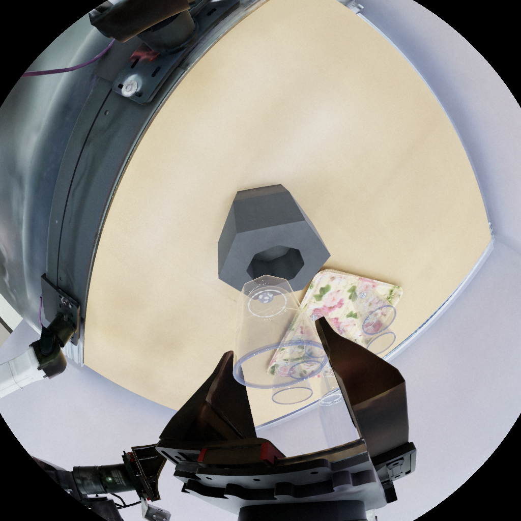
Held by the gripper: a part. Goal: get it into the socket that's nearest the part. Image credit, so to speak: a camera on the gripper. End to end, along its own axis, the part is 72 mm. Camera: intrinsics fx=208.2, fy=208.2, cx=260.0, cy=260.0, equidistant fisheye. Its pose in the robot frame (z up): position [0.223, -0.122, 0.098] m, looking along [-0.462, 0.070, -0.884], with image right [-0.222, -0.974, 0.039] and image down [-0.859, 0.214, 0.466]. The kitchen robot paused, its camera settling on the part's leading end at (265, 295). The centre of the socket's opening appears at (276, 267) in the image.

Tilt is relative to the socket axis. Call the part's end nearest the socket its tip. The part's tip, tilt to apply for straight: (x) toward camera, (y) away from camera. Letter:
x
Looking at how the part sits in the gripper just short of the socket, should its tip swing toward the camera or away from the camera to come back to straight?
Its tip should swing 12° toward the camera.
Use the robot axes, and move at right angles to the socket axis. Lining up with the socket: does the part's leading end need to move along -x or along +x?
-x
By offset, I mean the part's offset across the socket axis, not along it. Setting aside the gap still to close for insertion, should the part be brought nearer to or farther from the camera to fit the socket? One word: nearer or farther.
farther
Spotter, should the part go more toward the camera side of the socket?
No
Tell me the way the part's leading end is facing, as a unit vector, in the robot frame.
[0.12, 0.07, -0.99]
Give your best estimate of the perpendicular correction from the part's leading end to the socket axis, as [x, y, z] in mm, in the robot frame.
[-2.9, -15.7, -1.8]
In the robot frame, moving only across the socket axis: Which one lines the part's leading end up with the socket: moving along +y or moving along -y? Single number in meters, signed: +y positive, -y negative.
-0.0157
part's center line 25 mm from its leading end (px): (270, 317)
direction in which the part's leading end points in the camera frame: [-0.13, -0.55, 0.82]
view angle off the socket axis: 50 degrees
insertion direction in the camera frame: [-0.16, -0.71, 0.69]
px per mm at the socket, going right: 1.0
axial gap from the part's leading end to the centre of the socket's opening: 0.0317 m
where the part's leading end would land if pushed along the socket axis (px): (259, 269)
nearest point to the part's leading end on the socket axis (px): (283, 293)
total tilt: 12 degrees
